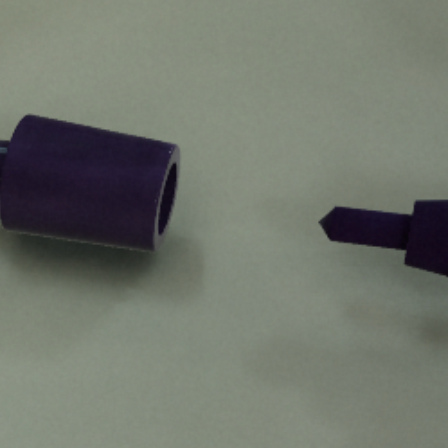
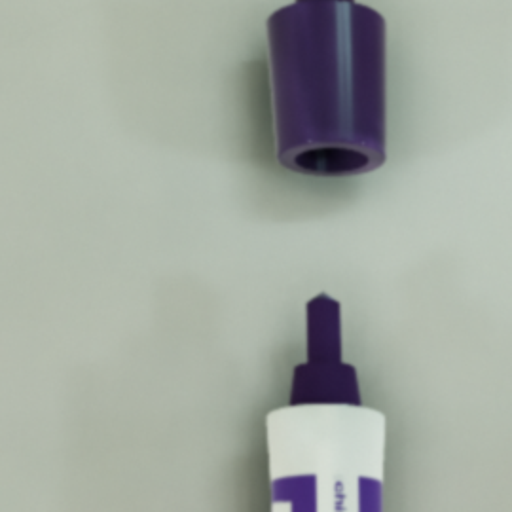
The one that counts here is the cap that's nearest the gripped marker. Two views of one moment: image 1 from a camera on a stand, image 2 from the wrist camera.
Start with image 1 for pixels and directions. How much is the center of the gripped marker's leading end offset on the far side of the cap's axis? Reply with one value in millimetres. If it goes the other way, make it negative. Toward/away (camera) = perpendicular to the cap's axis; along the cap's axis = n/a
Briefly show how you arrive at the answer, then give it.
Image 1: leading end at (318, 221), cap at (167, 199)
Image 2: leading end at (322, 291), cap at (331, 160)
Let g be the gap along the axis, d the offset away from image 1's camera, and s the offset downward in image 1
s ≈ -0.5 mm
In image 1 it looks 21.2 mm out along the axis: 0.99 g + 0.15 d = 21.2
In image 2 it looks -1.8 mm across the axis (right is positive): 0.74 d - 0.67 s = -1.8
Solving: g = 21.9 mm, d = -2.9 mm
Final answer: -2.9

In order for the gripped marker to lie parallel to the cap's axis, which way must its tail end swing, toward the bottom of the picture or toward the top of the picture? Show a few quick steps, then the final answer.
Leading end at (318, 221)
10 mm back along its center line: (393, 230)
If it were straight, that would be at (393, 234)
The difference has a component of 4.1 px toward the top of the picture
At about 7.26 px/mm, that's 4.1 / 7.26 = 0.6 mm
Its tail end leans asin(0.6 / 10) = 3° that way, so its leading end points toward the bottom of the picture
Final answer: down
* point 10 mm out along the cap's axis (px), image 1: (234, 211)
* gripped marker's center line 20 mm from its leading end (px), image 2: (325, 421)
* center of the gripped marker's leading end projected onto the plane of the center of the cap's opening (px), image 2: (319, 155)
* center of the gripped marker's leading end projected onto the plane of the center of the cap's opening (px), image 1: (165, 195)
